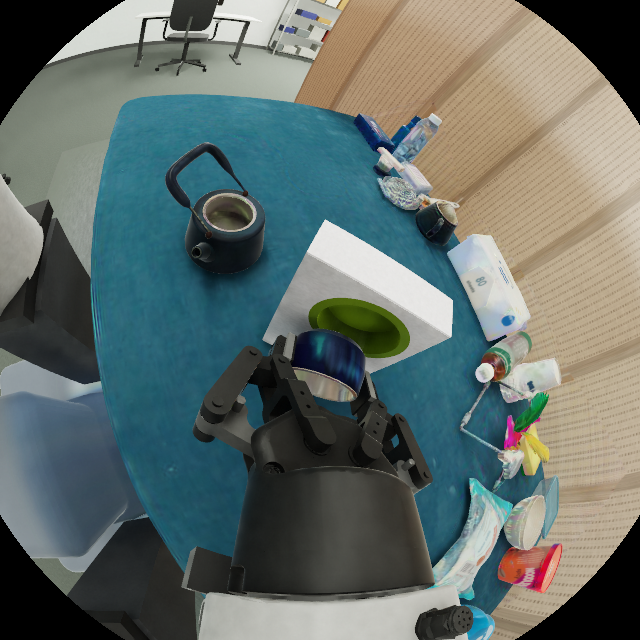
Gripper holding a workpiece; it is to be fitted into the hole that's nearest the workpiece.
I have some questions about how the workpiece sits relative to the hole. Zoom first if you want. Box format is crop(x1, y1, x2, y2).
crop(230, 240, 430, 440)
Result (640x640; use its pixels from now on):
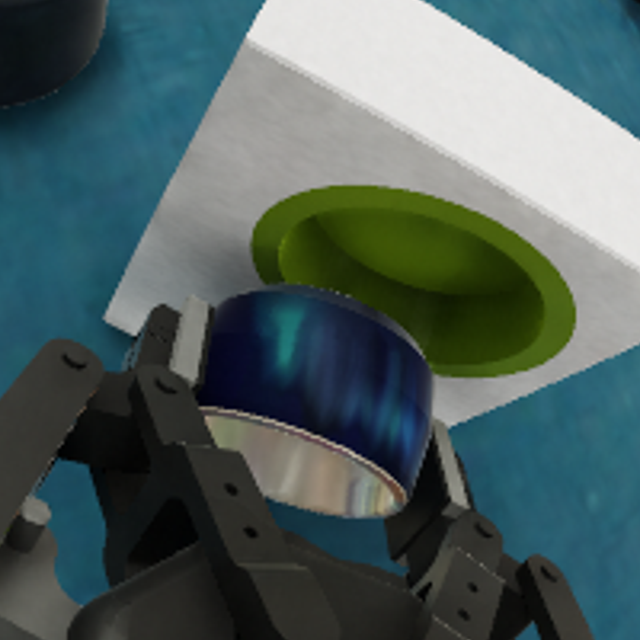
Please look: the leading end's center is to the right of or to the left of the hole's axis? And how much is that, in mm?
15.5 mm left
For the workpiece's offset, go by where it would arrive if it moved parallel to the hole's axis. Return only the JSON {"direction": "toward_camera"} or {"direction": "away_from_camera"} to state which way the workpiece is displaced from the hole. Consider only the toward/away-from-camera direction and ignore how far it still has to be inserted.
{"direction": "away_from_camera"}
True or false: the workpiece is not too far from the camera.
False
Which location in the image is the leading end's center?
(327, 337)
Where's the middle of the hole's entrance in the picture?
(409, 295)
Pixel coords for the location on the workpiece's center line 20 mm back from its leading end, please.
(303, 407)
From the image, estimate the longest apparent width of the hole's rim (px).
276
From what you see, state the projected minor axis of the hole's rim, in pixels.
141
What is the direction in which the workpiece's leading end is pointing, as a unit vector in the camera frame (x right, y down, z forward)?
[0.32, -0.81, 0.50]
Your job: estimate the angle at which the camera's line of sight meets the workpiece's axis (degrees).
64
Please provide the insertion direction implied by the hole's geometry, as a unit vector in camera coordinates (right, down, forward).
[0.33, -0.80, 0.50]
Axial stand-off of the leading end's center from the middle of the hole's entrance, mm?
7.0 mm
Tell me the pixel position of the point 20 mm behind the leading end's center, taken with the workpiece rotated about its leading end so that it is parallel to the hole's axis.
(302, 407)
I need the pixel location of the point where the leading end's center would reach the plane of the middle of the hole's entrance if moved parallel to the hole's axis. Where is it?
(336, 313)
